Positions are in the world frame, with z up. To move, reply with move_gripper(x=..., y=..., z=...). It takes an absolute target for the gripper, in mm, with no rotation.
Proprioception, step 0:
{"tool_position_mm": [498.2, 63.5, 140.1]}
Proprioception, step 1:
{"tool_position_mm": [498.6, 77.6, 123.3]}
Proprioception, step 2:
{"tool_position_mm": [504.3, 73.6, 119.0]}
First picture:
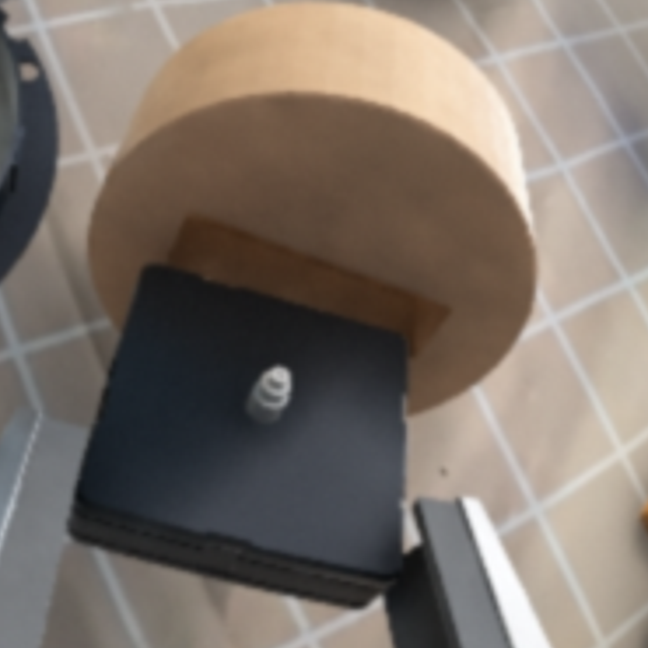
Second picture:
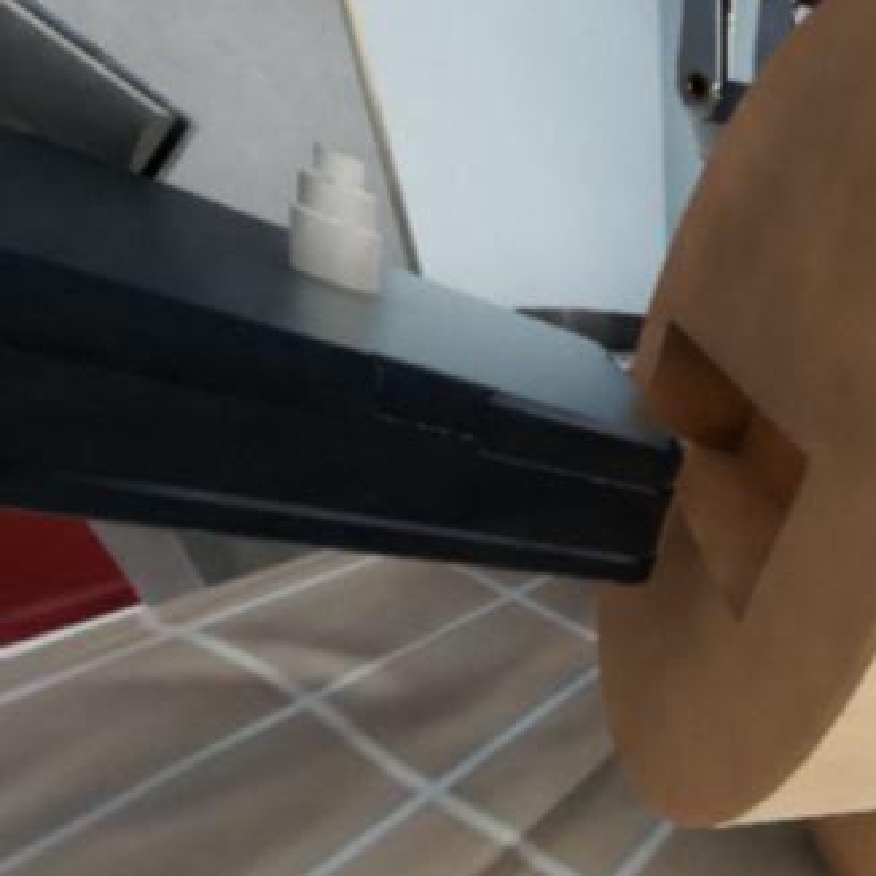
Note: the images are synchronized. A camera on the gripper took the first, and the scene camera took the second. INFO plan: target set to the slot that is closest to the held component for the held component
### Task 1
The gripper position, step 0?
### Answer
[498.2, 63.5, 140.1]

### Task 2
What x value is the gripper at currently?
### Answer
504.3 mm
